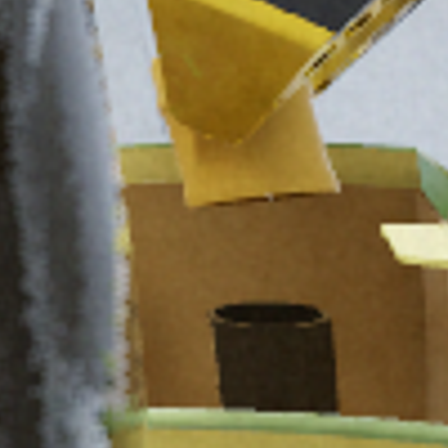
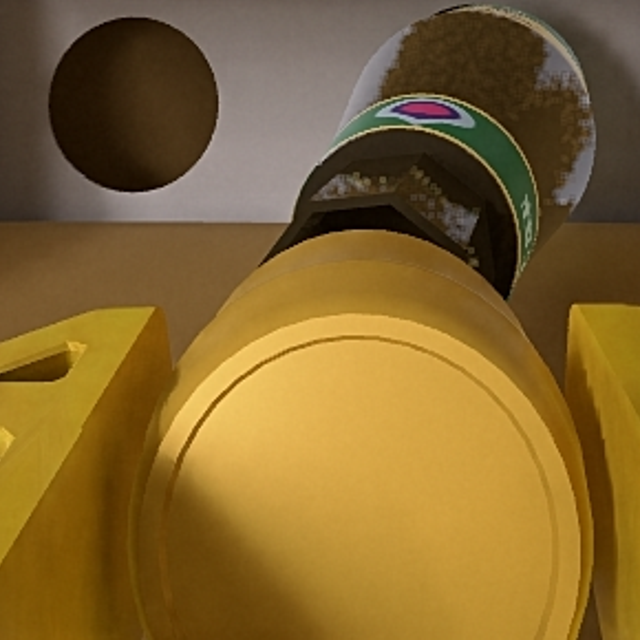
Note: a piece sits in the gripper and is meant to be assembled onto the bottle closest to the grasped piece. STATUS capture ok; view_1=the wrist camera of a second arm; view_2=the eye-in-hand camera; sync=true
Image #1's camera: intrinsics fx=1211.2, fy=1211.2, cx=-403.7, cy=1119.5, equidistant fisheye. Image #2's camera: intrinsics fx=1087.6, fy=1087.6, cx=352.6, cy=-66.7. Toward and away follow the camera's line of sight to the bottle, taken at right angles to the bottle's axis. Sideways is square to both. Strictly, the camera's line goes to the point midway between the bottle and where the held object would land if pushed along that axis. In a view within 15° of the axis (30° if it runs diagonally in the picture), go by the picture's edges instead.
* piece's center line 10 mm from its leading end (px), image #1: [251, 154]

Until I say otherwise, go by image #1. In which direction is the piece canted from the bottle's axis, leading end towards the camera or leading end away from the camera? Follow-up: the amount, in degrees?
towards, 10 degrees

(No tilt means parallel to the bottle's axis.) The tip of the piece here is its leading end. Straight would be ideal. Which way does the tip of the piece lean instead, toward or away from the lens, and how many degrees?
Toward the lens, 10°
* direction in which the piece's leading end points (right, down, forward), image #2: [0.03, 0.16, 0.99]
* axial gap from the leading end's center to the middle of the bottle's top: 25.3 mm
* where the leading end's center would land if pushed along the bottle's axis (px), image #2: [404, 324]
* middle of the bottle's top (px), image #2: [364, 305]

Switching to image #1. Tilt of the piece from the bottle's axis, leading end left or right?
right

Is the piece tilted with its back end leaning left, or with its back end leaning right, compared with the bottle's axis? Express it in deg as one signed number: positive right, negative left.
-6
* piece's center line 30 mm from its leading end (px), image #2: [359, 522]
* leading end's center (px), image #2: [366, 406]
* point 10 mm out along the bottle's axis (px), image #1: [263, 269]
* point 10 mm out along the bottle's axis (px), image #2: [348, 331]
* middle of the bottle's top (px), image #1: [268, 313]

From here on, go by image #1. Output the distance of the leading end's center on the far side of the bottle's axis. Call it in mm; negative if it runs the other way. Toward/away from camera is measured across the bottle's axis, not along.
4.7

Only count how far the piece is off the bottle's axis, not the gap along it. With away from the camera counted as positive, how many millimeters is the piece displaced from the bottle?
4.7 mm
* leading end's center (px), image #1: [263, 198]
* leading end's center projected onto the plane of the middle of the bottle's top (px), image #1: [278, 309]
